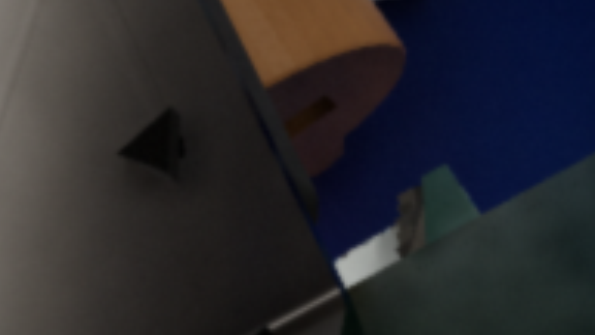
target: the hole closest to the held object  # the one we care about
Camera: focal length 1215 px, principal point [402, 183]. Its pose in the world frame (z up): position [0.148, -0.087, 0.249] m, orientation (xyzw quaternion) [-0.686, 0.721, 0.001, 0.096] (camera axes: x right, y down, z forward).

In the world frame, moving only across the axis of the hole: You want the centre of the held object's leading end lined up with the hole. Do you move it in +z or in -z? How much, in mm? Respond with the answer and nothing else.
-z, 4.9 mm
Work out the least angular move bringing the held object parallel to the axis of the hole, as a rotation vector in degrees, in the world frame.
[4, -7, 5]
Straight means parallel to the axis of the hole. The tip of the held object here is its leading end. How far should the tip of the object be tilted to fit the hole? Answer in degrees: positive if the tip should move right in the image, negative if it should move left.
-5.5°
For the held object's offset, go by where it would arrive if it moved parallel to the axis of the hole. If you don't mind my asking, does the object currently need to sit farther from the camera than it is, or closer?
farther
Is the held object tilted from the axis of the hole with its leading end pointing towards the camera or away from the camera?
away
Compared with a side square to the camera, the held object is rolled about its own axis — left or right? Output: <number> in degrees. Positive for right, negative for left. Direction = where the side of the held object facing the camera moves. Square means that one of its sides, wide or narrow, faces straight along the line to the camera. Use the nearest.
-9.5
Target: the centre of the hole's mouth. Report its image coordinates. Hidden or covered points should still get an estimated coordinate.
[274, 140]
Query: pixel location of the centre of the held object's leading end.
[364, 250]
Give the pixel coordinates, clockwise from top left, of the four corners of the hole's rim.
[207, 175], [325, 94], [338, 106], [225, 183]
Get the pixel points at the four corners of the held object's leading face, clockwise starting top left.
[296, 280], [417, 210], [429, 221], [313, 288]
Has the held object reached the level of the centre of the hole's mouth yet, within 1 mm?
no
